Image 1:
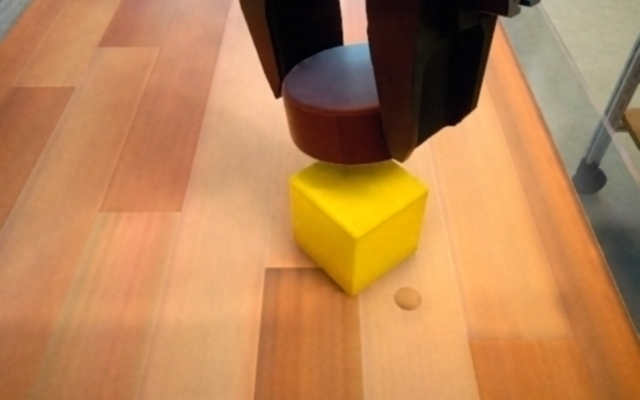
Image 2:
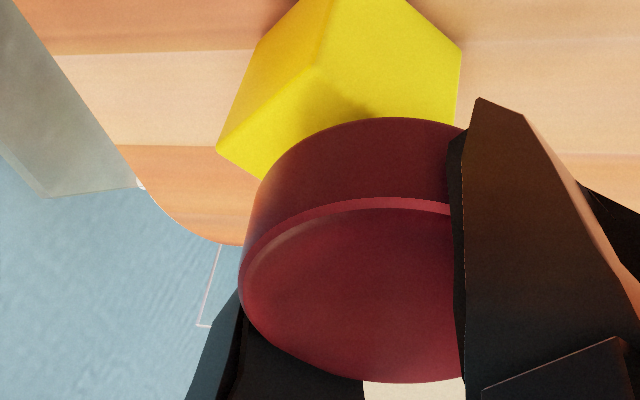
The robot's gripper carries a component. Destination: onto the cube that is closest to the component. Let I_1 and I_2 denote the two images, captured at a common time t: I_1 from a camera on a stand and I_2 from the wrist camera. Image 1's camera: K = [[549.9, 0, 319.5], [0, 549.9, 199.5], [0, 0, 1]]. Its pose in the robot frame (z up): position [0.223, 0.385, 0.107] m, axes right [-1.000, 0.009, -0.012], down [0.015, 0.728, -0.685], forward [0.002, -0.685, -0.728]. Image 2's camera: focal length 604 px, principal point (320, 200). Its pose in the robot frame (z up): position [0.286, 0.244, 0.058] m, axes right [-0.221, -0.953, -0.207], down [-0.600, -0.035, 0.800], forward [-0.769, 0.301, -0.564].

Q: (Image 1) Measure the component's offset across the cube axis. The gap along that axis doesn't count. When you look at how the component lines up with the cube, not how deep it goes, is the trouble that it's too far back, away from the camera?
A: Yes
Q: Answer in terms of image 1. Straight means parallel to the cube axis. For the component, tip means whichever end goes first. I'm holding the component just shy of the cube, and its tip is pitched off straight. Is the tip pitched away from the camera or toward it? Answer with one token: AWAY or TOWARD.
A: TOWARD
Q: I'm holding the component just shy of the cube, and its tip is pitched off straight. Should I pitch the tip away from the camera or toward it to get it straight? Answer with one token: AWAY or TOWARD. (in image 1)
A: AWAY
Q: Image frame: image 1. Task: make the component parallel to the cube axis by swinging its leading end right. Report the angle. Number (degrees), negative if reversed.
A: -8
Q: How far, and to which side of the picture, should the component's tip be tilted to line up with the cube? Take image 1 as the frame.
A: 8° to the left
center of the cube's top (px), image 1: (358, 181)
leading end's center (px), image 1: (363, 125)
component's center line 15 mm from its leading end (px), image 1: (357, 78)
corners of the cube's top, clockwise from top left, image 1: (287, 176), (361, 135), (431, 186), (354, 237)
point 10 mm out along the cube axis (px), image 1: (359, 155)
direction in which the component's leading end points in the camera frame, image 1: [0.14, 0.77, 0.62]
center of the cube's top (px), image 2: (325, 161)
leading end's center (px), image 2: (391, 221)
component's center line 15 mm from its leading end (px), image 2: (390, 302)
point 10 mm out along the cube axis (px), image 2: (312, 209)
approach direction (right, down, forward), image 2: [0.21, -0.80, 0.56]
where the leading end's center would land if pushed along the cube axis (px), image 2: (400, 168)
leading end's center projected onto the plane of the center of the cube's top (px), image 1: (361, 152)
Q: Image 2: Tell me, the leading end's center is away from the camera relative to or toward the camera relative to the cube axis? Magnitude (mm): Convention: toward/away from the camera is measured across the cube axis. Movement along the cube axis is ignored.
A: toward, 2.2 mm
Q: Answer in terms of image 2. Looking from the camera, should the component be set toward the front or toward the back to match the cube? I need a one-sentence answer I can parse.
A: It should be set toward the back.
